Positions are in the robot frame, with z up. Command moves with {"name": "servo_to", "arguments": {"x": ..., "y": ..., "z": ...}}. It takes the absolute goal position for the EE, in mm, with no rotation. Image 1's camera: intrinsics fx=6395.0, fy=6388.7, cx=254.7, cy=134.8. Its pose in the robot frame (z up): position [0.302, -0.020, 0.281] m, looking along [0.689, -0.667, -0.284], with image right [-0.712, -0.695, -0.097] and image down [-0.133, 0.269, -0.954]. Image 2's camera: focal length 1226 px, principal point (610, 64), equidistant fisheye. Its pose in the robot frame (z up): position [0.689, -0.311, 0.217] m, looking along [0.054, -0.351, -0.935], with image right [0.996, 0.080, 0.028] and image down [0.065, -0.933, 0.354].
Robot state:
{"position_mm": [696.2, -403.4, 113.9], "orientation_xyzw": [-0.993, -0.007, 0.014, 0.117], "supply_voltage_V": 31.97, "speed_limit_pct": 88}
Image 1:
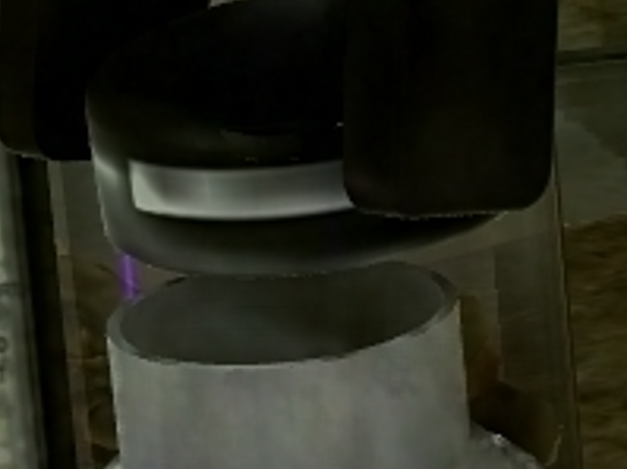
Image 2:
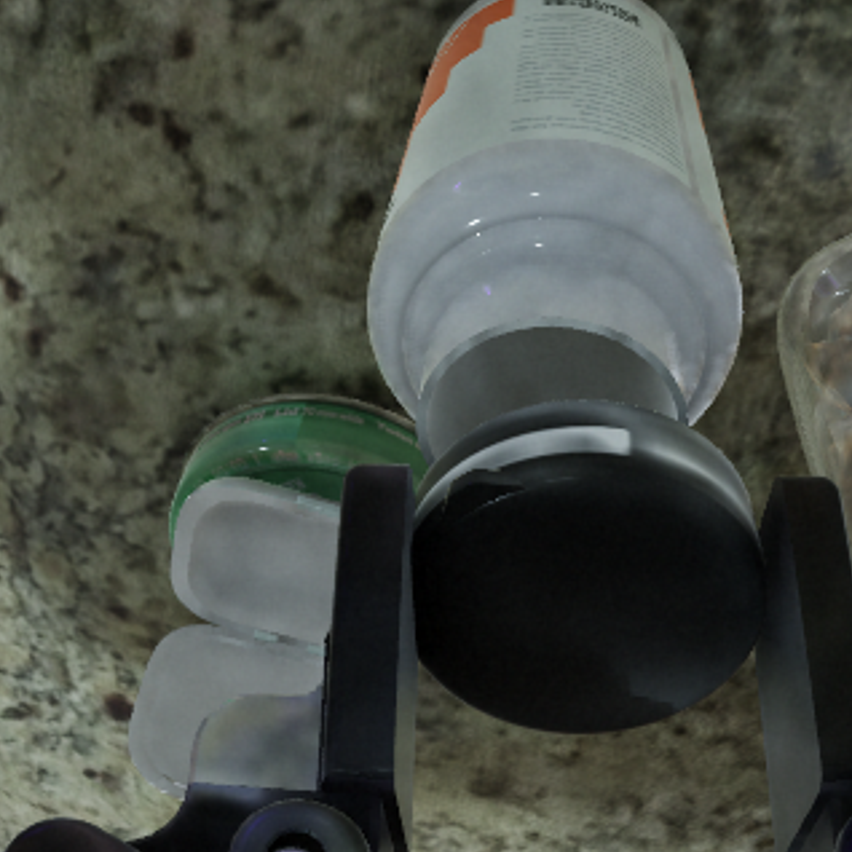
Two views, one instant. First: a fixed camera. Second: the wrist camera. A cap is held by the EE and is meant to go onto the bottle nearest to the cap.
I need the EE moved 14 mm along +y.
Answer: {"name": "servo_to", "arguments": {"x": 696.2, "y": -389.4, "z": 113.9}}
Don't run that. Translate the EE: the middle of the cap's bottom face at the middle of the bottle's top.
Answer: {"name": "servo_to", "arguments": {"x": 692.1, "y": -392.8, "z": 107.0}}
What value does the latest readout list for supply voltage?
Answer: 31.97 V
